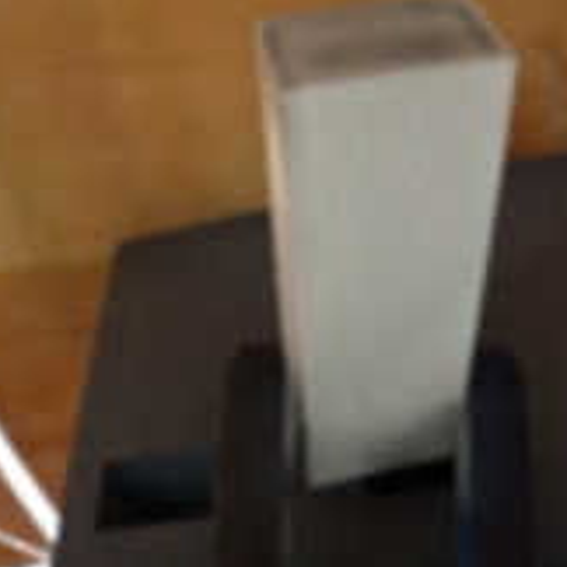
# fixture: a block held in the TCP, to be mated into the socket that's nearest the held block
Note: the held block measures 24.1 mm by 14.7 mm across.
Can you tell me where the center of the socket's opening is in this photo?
(404, 454)
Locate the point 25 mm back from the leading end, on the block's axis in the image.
(374, 337)
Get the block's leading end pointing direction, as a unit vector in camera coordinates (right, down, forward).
[0.00, 0.54, 0.84]
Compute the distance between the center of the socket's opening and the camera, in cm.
15.9 cm
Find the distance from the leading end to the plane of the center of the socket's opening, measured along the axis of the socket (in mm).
8.5 mm
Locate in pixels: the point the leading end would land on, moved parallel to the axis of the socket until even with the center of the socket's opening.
(383, 461)
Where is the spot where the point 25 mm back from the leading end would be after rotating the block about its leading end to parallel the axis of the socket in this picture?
(327, 338)
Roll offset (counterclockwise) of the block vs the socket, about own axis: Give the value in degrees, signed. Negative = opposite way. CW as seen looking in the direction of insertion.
16
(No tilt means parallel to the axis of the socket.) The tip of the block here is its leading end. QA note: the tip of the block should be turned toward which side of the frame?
Right
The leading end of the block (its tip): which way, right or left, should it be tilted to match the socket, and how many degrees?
Right, 14°
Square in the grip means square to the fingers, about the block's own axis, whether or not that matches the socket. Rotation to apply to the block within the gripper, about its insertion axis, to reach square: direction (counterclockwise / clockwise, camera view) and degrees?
clockwise, 14°
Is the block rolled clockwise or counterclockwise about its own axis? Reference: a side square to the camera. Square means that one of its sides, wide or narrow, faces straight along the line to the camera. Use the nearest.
Counterclockwise
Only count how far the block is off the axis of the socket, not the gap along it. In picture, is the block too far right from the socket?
No
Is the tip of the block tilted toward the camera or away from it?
away
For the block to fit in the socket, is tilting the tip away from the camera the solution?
No
